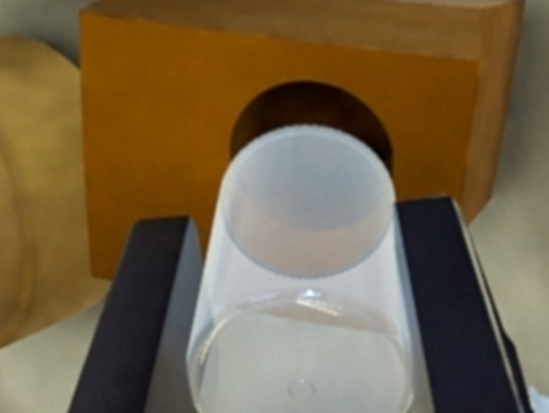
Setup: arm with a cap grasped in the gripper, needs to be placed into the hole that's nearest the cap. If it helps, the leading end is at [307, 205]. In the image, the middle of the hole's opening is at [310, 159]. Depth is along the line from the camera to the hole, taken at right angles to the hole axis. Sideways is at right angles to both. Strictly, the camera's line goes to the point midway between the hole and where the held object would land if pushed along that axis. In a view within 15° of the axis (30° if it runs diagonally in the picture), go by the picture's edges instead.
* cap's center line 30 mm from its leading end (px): [302, 344]
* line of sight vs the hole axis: 27°
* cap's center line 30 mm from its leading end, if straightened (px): [244, 342]
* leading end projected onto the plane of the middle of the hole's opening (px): [326, 163]
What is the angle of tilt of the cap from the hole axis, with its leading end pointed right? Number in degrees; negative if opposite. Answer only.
-10
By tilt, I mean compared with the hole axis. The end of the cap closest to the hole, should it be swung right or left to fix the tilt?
It should be swung right.
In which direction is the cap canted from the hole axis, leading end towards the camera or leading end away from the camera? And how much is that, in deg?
away, 5°
